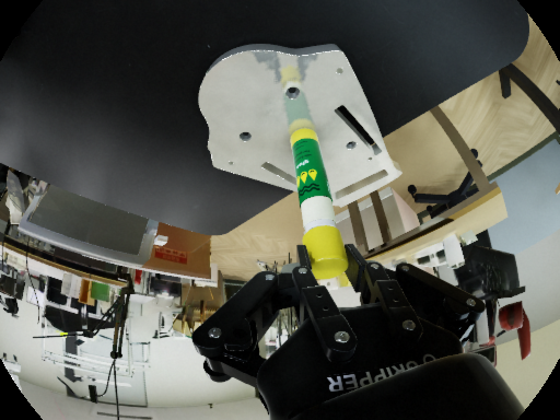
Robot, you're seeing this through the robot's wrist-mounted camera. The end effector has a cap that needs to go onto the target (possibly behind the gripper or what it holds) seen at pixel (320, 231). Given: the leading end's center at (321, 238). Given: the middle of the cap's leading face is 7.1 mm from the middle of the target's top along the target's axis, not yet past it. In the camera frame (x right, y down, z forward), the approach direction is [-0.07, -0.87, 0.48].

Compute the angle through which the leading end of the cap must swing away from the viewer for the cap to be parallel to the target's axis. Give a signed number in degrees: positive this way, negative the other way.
-18

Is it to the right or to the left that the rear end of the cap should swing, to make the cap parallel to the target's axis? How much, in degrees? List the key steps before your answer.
Leading end at (321, 238)
20 mm back along its center line: (326, 259)
If it were straight, that would be at (325, 262)
The difference has a component of 1.2 px to the right
At about 1.33 px/mm, that's 1.2 / 1.33 = 0.9 mm
Its rear end leans asin(0.9 / 20) = 3° that way, so its leading end points to the left
So: 3° left

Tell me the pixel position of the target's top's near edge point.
(320, 225)

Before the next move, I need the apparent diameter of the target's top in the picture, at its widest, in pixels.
30

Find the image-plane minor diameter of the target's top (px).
11

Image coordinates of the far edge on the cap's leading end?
(323, 249)

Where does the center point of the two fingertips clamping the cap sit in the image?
(324, 254)

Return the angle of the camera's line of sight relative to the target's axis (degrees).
68

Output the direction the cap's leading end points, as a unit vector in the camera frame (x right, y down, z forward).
[-0.04, -0.68, 0.73]

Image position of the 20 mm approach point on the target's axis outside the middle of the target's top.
(324, 254)

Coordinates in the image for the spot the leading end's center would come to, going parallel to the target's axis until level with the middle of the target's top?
(320, 230)
